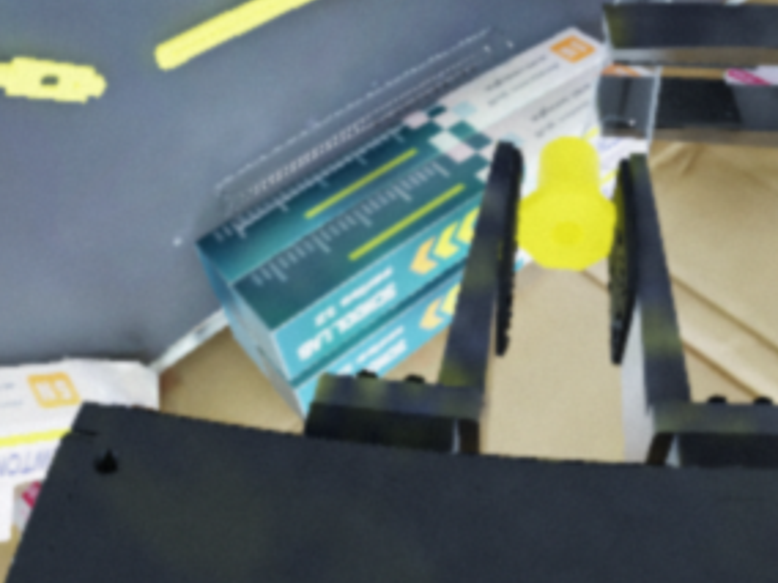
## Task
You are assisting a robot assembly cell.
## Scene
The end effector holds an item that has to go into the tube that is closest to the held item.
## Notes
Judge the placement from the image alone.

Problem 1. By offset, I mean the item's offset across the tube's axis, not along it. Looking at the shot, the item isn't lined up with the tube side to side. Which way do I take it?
Right
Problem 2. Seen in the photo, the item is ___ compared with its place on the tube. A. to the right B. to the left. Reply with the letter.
B
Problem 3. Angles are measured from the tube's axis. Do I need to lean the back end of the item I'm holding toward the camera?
No.
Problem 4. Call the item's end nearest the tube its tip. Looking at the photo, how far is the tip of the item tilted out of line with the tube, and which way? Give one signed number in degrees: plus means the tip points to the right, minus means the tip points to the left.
-7.7°
